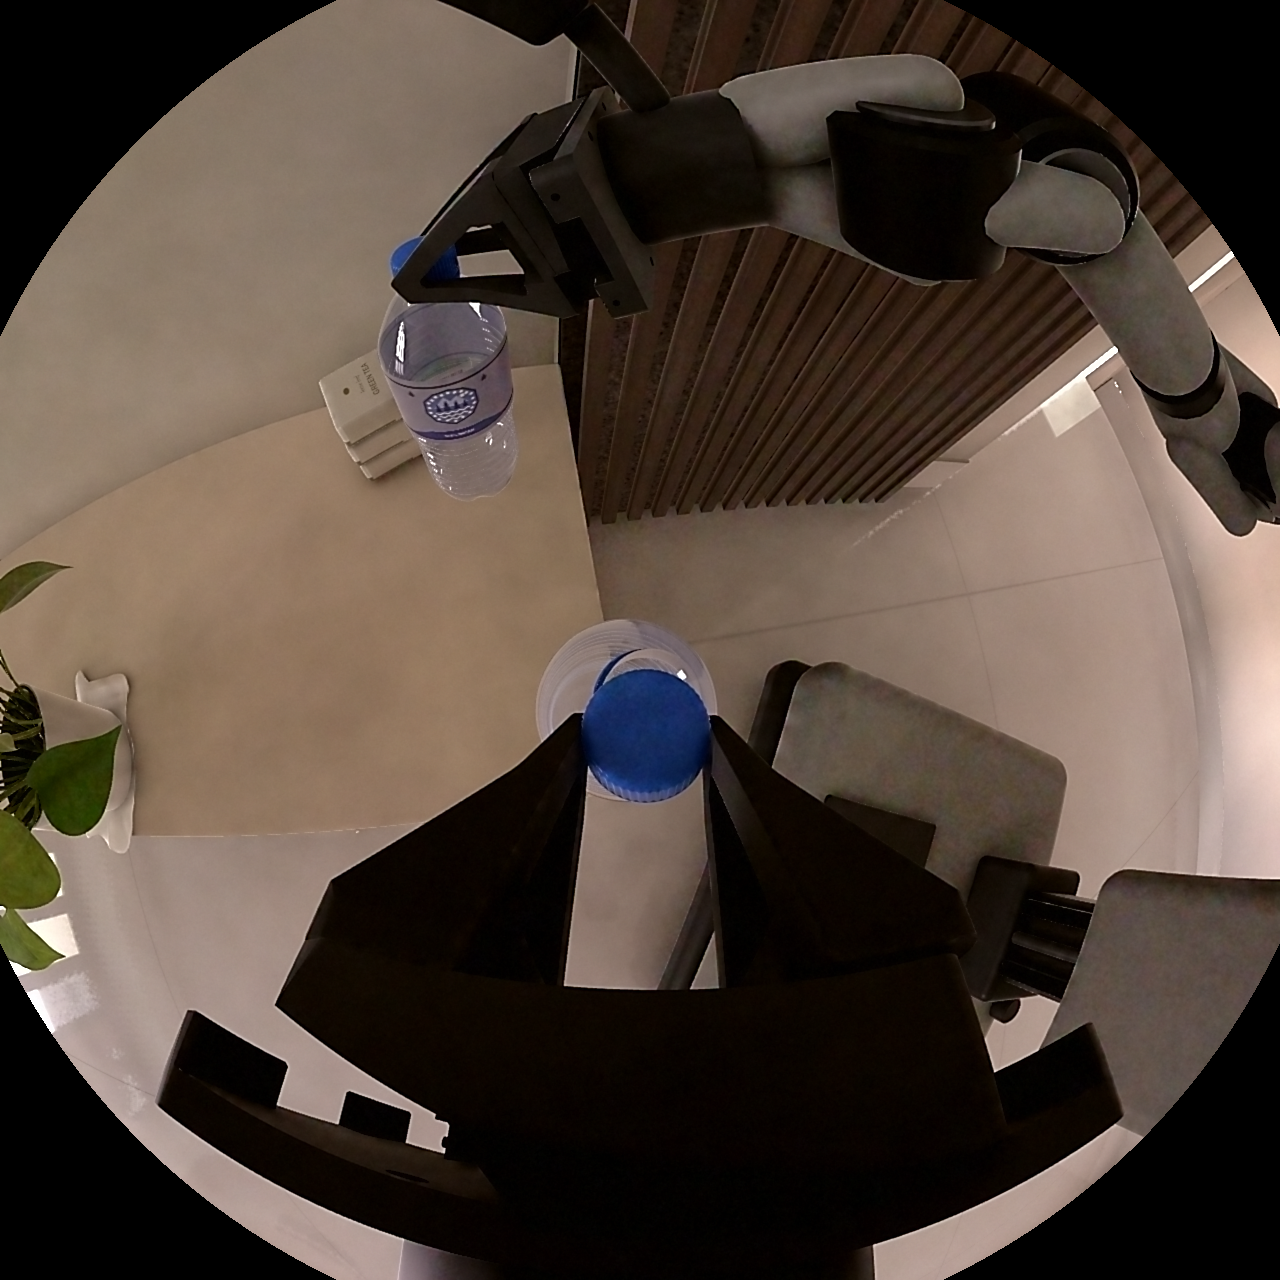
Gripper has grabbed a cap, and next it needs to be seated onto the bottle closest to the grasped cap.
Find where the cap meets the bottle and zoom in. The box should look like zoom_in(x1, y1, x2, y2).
zoom_in(480, 540, 790, 850)
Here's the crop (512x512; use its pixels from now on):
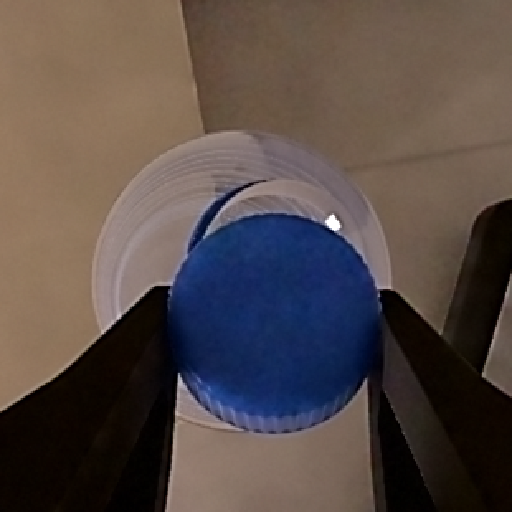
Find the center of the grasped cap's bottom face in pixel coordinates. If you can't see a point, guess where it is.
(273, 334)
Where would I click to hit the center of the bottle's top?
(285, 260)
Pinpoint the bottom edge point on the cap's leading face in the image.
(273, 435)
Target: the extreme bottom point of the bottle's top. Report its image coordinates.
(285, 343)
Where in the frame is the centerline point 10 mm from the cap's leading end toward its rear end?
(274, 315)
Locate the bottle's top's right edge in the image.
(365, 260)
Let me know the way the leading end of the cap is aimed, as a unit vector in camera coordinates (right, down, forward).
[0.01, 0.46, 0.89]
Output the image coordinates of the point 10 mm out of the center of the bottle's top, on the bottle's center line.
(297, 254)
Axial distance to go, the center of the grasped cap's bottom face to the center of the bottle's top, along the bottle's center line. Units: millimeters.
Can't tell exactly when looking along the axis: probably 0 to 14 mm. A look from the side would settle it.
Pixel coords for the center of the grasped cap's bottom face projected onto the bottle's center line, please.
(293, 256)
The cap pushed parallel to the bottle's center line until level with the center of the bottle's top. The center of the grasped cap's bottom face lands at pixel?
(266, 334)
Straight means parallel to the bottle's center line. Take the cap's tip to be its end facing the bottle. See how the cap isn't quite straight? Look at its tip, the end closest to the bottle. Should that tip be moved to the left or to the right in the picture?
Left
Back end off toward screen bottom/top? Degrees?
Toward screen top, 16°
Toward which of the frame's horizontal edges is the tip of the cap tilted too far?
Toward the bottom edge
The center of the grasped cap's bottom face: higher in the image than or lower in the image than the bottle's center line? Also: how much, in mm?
lower, 11.5 mm
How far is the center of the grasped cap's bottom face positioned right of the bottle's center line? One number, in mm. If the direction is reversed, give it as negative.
-3.0
